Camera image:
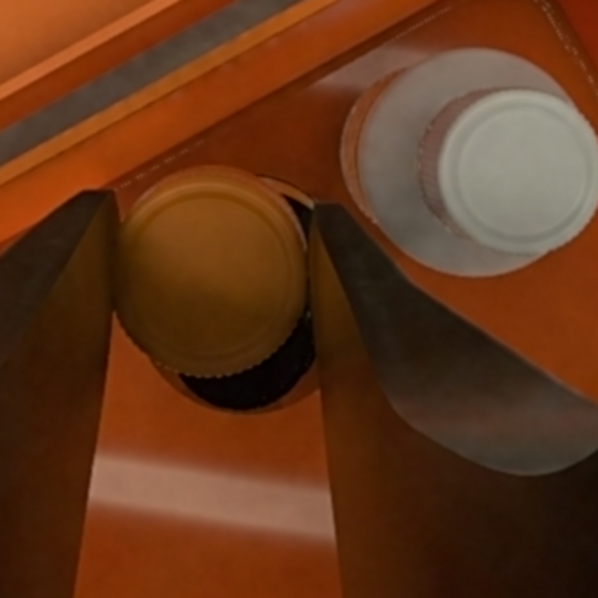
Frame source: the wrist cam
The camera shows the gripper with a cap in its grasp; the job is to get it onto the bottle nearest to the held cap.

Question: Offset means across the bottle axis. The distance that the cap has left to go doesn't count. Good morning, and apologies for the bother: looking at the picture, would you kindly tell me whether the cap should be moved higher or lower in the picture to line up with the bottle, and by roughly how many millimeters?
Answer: Lower, by 14.5 mm

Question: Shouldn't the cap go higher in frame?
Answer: No

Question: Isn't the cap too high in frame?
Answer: Yes

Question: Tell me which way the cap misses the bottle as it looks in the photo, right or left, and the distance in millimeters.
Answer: Left, 4.0 millimeters

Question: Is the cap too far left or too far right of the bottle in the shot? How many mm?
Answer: Left, 4.0 mm

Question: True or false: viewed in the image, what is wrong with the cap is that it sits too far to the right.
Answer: False
